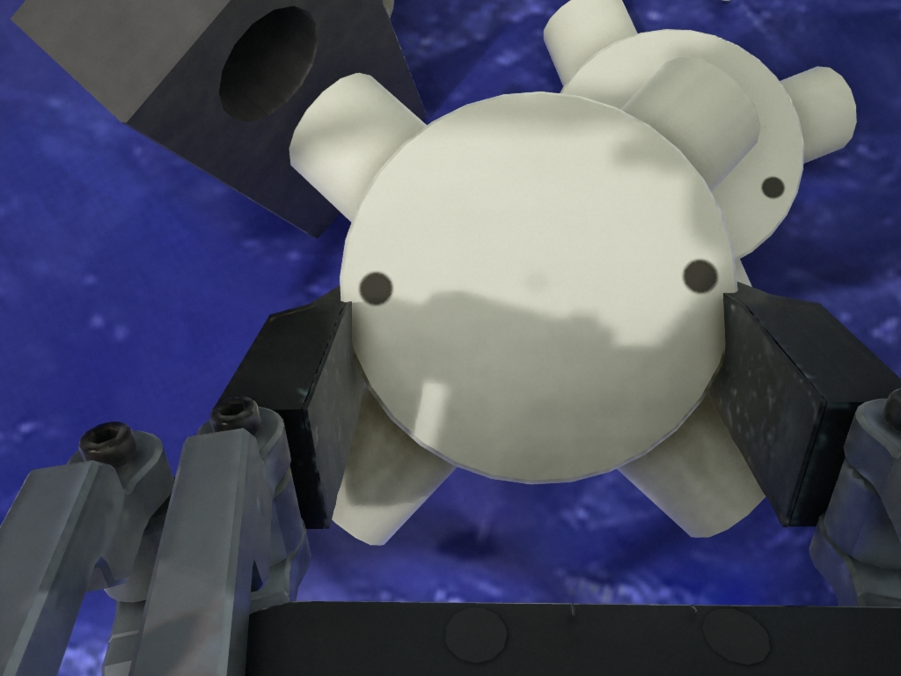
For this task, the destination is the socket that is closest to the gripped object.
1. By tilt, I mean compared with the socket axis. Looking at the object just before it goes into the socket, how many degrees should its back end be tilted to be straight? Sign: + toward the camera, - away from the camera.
+1.8°
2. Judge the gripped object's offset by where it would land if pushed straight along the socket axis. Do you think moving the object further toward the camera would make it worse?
No
